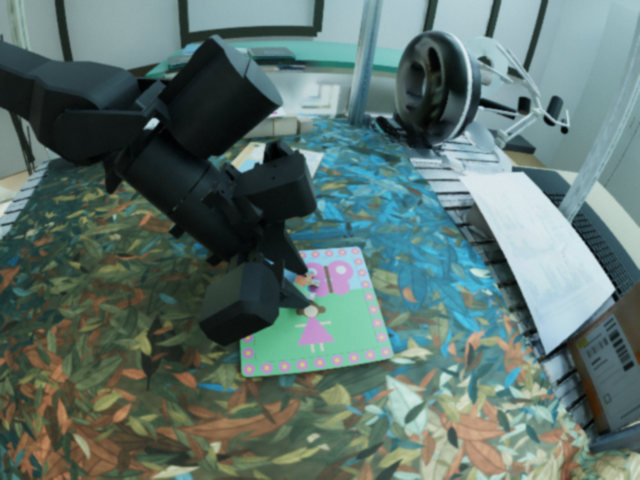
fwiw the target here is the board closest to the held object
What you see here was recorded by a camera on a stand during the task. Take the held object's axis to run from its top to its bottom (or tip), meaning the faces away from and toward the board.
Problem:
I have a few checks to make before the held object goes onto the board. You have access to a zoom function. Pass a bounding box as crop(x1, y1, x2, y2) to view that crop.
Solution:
crop(180, 150, 440, 410)
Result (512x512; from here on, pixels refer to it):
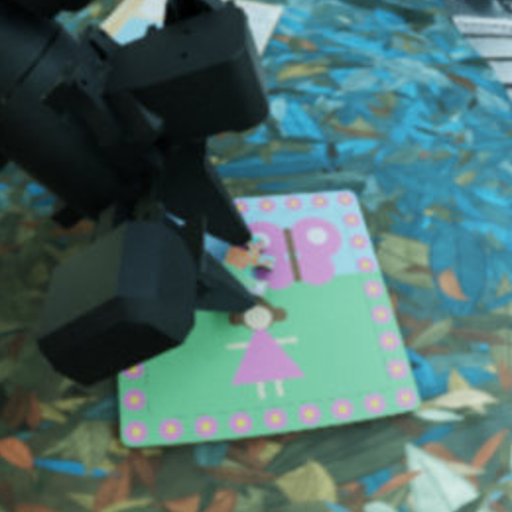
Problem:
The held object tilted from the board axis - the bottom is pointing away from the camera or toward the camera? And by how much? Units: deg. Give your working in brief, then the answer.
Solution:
If it were straight, the held object would be seen about 33° from end-on
It's seen about 40° from end-on
Its top leans 40 - 33 = 7° away from the camera, so its bottom points toward the camera
Answer: 7° toward
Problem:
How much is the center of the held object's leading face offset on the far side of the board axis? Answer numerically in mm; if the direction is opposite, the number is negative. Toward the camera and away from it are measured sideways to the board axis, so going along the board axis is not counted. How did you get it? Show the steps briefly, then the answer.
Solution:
Bottom at (245, 273), board at (255, 302)
Gap along the axis ≈ 4.5 mm
Pushed straight on, it lands at (245, 278)
Its miss has a component of 23.0 px away from the camera
Scale that way ≈ 1.56 px/mm
Offset = 23.0 / 1.56 = 14.7 mm
Answer: +14.7
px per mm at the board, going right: 1.9
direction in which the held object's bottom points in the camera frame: [-0.10, 0.76, 0.65]
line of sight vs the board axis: 31°
